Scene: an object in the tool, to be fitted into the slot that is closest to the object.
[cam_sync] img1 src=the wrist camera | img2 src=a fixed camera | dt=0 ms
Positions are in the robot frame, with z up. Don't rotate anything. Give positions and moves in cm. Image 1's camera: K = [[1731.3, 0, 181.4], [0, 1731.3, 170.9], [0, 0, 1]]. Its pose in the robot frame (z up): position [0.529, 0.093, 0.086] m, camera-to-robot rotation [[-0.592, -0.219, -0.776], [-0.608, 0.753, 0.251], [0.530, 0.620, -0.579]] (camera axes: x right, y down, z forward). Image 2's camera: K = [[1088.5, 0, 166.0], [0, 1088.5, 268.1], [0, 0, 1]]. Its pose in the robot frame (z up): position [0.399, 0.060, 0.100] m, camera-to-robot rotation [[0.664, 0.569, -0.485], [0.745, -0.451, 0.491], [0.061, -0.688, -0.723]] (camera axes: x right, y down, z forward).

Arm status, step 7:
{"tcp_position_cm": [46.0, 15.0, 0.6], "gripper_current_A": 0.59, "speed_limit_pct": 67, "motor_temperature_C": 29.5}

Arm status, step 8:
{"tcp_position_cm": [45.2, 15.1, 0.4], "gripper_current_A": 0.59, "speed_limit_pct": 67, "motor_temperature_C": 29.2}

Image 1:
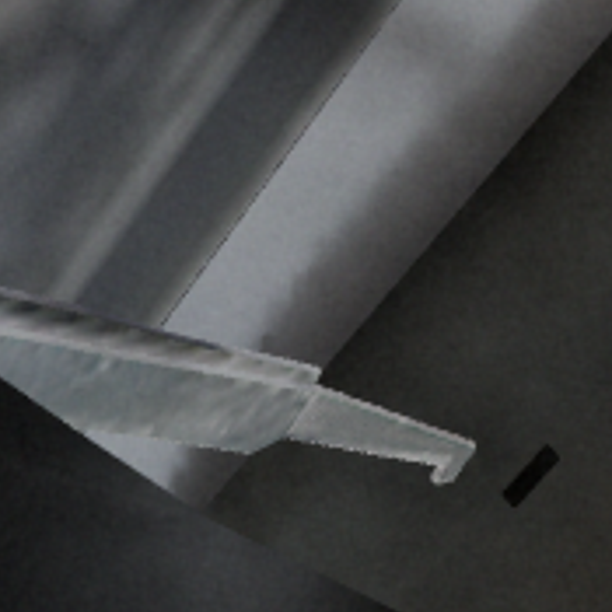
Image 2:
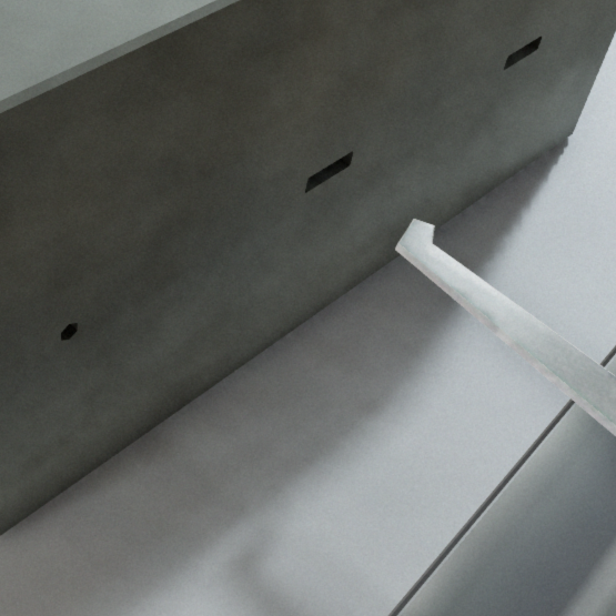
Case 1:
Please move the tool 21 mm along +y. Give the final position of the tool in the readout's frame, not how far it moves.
[45.2, 17.2, 0.4]

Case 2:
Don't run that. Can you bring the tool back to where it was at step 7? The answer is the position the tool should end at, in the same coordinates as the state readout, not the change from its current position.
[46.0, 15.0, 0.6]

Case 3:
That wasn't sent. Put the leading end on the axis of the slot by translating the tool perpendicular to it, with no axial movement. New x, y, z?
[45.2, 14.9, 0.7]
